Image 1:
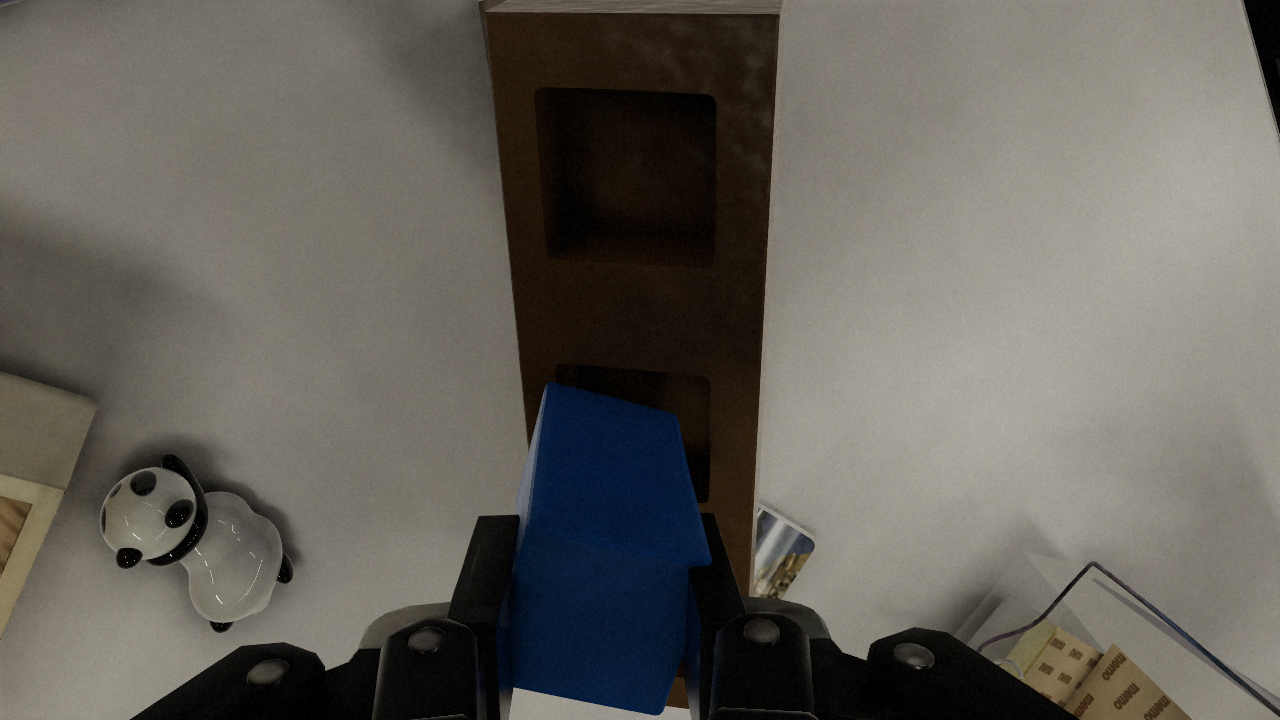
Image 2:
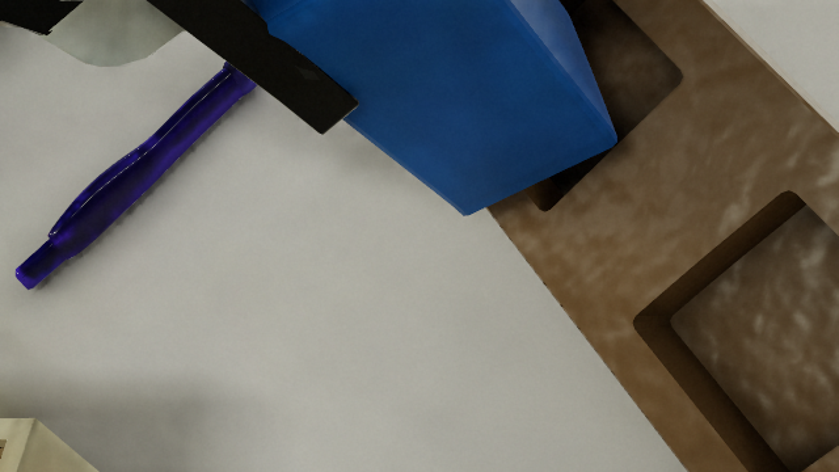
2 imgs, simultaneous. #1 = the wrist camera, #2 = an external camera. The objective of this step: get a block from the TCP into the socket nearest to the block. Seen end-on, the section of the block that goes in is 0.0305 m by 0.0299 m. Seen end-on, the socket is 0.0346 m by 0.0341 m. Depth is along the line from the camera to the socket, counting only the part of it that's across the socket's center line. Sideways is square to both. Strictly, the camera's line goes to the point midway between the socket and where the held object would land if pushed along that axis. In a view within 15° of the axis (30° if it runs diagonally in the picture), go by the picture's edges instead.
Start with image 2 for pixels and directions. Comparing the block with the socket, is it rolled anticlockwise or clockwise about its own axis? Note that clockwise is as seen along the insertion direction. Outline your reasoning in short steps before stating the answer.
Across its leading end, its midline runs from [444, 150] to [593, 72]
Matched to the socket, that would run from [451, 167] to [583, 56]
So it's rolled about 16° clockwise
Answer: Clockwise

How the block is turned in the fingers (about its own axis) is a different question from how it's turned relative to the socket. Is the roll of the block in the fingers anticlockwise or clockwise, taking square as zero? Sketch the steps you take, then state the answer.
Across its leading end, its midline runs from [444, 150] to [593, 72]
Square in the fingers, that would run from [451, 166] to [584, 57]
So it's rolled about 15° clockwise
Answer: Clockwise

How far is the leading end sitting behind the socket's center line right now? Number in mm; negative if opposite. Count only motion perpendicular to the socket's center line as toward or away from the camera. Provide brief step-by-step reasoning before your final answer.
Image 2: leading end at [516, 112], socket at [554, 81]
Image 1: leading end at [596, 459], socket at [634, 435]
Let g be the gap along the axis, d the offset away from image 2's camera, and s the offset downward in image 2
s ≈ 7.4 mm
In image 2 it looks 3.8 mm out along the axis: 0.49 g + 0.87 d - 0.04 s = 3.8
In image 1 it looks 7.4 mm out along the axis: 0.59 g - 0.62 d + 0.52 s = 7.4
Solving: g = 6.9 mm, d = 0.8 mm
Answer: 0.8
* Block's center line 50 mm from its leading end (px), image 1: [596, 587]
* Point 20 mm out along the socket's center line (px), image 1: [616, 490]
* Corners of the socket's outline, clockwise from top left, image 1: [554, 363], [711, 374], [709, 503], [564, 490]
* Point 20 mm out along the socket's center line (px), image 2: [498, 57]
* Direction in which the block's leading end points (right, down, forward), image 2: [0.50, 0.34, 0.79]
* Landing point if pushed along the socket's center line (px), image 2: [534, 119]
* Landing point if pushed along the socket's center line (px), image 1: [603, 441]
